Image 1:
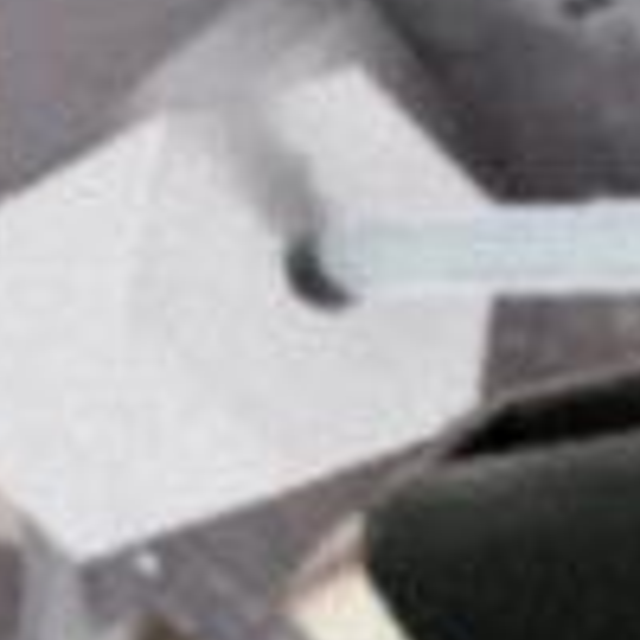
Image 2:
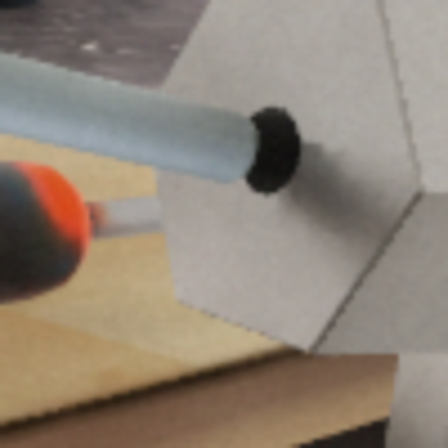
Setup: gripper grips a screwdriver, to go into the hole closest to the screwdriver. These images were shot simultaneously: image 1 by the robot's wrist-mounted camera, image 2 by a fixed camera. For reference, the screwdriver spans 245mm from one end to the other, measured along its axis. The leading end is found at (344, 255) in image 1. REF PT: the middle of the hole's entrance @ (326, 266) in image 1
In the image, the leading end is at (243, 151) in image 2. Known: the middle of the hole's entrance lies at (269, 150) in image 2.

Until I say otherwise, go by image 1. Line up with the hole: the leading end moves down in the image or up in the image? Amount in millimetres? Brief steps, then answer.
Leading end at (344, 255), hole at (326, 266)
Gap along the axis ≈ 3.4 mm
Pushed straight in, it lands at (327, 263)
Its miss has a component of 2.6 px up in the image
Scale that way ≈ 10.86 px/mm
Offset = 2.6 / 10.86 = 0.2 mm
Answer: Down, 0.2 mm
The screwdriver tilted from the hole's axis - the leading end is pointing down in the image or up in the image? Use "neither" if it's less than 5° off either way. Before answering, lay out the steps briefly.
Leading end at (344, 255)
30 mm back along its center line: (531, 247)
If it were straight, that would be at (514, 177)
The difference has a component of 70.2 px down in the image
At about 11.69 px/mm, that's 70.2 / 11.69 = 6.0 mm
Its tail end leans asin(6.0 / 30) = 12° that way, so its leading end points up in the image
Answer: Up
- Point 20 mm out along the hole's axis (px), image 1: (435, 216)
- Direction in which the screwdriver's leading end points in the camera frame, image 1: [-0.68, 0.07, 0.73]
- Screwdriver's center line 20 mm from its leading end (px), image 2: (59, 105)
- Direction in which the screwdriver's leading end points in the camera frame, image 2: [0.81, 0.20, 0.55]
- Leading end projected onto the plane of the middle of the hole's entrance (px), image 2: (269, 153)
